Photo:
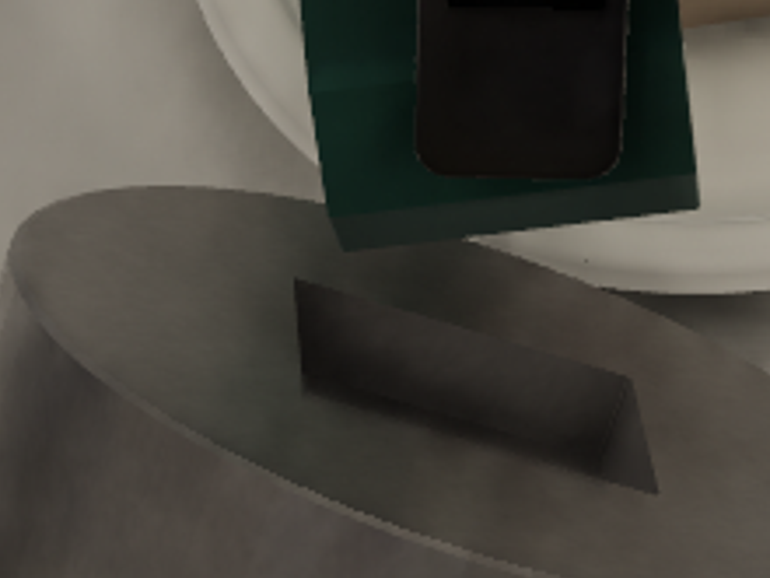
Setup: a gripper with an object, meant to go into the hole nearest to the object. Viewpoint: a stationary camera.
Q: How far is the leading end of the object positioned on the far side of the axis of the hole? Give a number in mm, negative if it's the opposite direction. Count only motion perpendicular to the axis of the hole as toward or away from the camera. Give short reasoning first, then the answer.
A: Leading end at (518, 195), hole at (472, 384)
Gap along the axis ≈ 22.0 mm
Pushed straight in, it lands at (456, 370)
Its miss has a component of 7.8 px to the far side
Scale that way ≈ 2.7 px/mm
Offset = 7.8 / 2.7 = 2.9 mm
Answer: 2.9
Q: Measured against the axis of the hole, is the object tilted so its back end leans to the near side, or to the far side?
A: Near side
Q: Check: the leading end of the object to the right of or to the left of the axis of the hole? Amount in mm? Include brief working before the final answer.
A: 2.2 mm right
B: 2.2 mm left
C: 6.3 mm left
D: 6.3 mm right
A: Leading end at (518, 195), hole at (472, 384)
Gap along the axis ≈ 22.0 mm
Pushed straight in, it lands at (456, 370)
Its miss has a component of 19.7 px left
Scale that way ≈ 8.77 px/mm
Offset = 19.7 / 8.77 = 2.2 mm
Answer: B
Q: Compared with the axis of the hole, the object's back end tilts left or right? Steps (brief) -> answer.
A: Leading end at (518, 195)
10 mm back along its center line: (508, 119)
If it were straight, that would be at (547, 114)
The difference has a component of 35.5 px left
At about 8.93 px/mm, that's 35.5 / 8.93 = 4.0 mm
Its back end leans asin(4.0 / 10) = 24° that way, so its leading end points right
Answer: Left
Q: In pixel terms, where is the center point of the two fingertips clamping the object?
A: (519, 77)
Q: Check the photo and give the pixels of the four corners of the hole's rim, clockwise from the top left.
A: (293, 277), (631, 377), (660, 496), (302, 391)
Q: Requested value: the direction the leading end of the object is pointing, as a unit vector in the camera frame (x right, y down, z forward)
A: [0.17, 0.82, 0.55]
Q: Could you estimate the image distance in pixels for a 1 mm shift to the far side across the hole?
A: 2.7
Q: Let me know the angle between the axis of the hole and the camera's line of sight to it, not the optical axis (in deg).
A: 72°
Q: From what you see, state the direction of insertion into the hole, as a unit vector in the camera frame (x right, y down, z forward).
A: [-0.29, 0.88, 0.38]
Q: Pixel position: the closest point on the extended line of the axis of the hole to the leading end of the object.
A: (535, 209)
